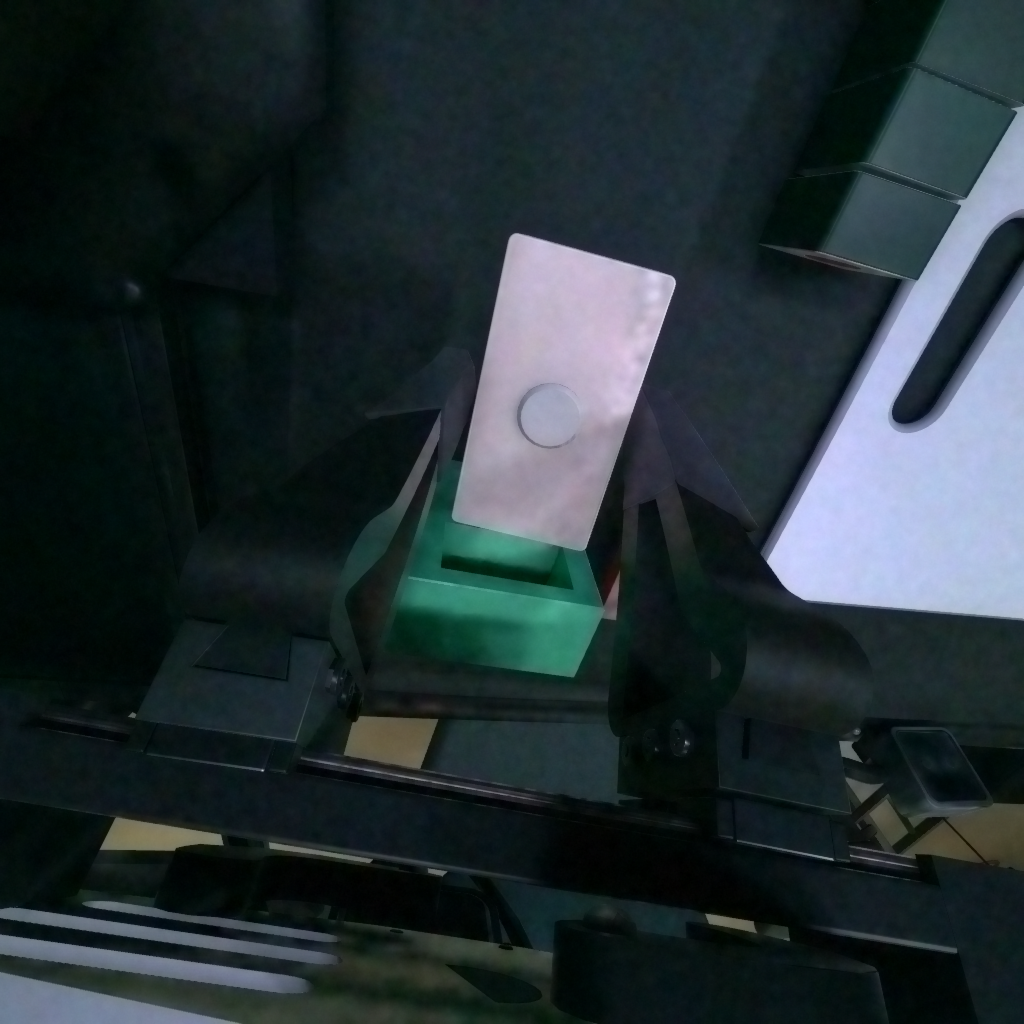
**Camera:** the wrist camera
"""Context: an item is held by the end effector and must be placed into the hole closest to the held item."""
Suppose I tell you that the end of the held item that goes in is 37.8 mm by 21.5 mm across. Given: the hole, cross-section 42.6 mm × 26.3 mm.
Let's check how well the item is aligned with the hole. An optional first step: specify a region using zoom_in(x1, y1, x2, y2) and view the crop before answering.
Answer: zoom_in(290, 280, 810, 800)
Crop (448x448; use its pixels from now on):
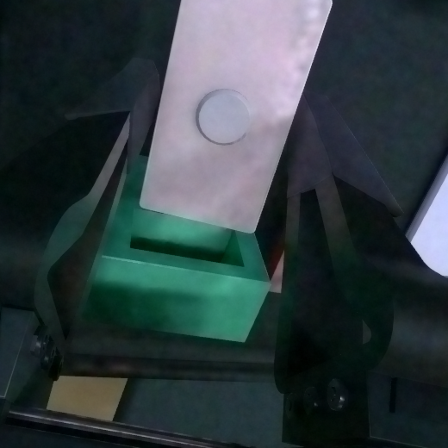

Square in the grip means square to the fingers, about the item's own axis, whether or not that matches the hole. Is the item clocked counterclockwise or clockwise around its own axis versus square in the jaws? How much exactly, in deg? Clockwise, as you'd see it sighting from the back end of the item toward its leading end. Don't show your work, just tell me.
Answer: Clockwise, 5.2°

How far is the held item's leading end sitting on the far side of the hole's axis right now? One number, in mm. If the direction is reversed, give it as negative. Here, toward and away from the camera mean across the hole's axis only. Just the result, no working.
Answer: -10.8

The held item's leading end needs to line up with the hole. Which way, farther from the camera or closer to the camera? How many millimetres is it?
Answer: Farther, 10.8 mm

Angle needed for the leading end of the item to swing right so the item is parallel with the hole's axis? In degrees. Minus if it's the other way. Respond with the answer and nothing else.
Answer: -1.2

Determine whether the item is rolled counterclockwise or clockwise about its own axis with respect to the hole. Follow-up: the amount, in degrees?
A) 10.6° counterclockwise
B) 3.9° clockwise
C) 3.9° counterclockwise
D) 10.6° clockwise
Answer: D

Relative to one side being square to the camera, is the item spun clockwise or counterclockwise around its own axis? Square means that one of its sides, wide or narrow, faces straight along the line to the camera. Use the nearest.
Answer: Counterclockwise
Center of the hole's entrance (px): (186, 236)
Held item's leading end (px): (197, 206)
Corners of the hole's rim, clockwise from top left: (133, 208), (234, 226), (244, 267), (129, 247)
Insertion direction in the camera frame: [-0.25, 0.84, 0.48]
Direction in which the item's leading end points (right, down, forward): [-0.23, 0.84, 0.48]
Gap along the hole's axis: 20.3 mm
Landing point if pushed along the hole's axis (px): (183, 252)
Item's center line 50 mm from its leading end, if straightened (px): (243, 59)
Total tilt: 1.2°
